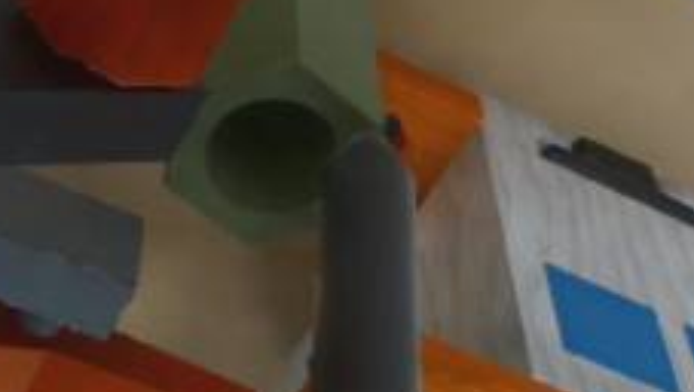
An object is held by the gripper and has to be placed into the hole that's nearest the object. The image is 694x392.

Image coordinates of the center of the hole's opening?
x=272, y=157
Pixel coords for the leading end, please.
x=368, y=148
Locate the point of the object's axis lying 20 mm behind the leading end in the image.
x=366, y=268
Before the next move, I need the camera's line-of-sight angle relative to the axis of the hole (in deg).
34
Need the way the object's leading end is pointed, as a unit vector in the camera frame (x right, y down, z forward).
[0.02, -0.53, 0.85]
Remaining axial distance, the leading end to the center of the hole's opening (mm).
1.7 mm
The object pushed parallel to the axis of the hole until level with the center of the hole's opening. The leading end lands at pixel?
x=367, y=138
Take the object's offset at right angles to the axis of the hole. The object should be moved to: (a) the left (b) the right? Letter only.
a
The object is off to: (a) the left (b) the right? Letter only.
b
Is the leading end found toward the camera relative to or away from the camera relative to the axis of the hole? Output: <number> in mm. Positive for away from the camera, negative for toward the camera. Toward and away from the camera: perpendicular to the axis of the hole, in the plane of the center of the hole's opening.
-1.6
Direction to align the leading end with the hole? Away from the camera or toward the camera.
Away
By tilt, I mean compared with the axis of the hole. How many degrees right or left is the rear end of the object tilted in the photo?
3° left.
